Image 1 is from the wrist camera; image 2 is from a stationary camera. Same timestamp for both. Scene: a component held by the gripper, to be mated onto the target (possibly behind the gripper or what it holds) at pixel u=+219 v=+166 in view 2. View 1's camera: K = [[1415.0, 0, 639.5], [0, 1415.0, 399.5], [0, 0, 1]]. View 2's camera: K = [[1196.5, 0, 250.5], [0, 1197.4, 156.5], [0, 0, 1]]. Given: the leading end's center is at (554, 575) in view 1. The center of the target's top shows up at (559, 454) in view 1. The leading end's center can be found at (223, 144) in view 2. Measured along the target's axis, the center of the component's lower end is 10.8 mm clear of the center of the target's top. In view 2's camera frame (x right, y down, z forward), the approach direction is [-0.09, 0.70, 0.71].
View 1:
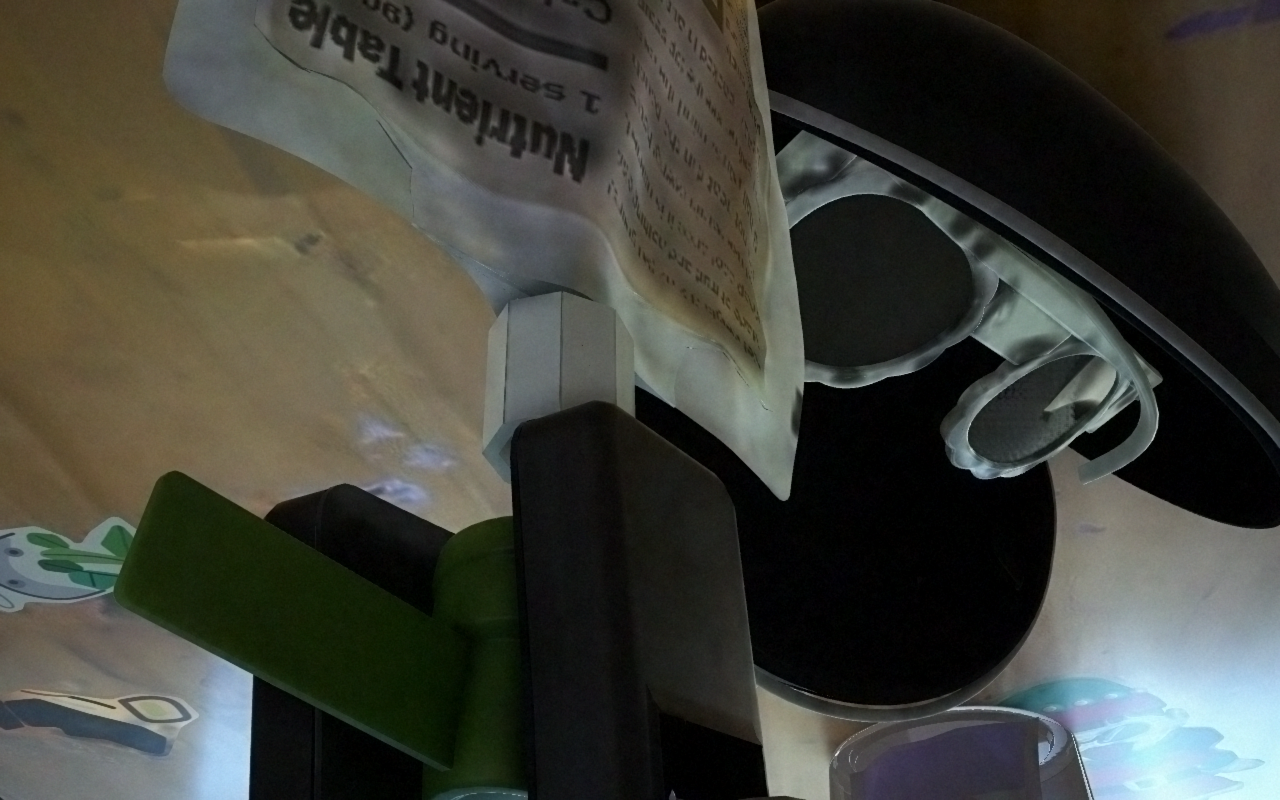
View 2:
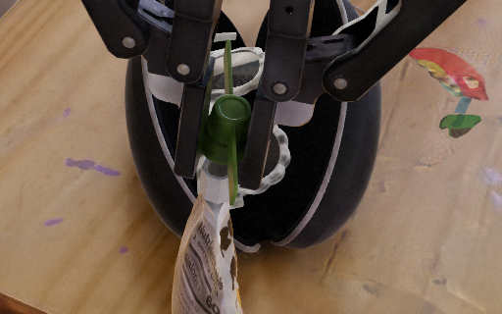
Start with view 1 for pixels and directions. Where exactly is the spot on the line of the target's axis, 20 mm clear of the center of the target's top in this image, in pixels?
(557, 681)
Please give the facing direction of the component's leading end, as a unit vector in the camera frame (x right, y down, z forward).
[0.12, -0.78, 0.61]
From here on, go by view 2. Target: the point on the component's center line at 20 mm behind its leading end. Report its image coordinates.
(233, 108)
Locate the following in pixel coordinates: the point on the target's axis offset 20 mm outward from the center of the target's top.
(223, 126)
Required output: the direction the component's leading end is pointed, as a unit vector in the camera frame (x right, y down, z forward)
[-0.18, 0.59, 0.79]
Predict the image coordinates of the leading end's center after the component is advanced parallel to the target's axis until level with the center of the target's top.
(221, 166)
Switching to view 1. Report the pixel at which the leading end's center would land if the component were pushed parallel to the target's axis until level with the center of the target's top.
(555, 459)
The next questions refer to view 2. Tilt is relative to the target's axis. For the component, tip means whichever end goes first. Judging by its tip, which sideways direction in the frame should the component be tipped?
Right
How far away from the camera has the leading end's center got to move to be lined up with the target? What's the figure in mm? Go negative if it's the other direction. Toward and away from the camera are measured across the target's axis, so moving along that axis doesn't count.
-0.4
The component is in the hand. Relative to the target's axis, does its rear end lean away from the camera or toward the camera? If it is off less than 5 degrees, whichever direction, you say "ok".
toward
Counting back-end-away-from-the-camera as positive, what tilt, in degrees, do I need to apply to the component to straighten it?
7 degrees
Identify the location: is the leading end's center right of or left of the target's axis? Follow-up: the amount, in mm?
right, 0.7 mm
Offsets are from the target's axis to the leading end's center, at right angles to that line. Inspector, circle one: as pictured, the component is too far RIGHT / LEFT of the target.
Right
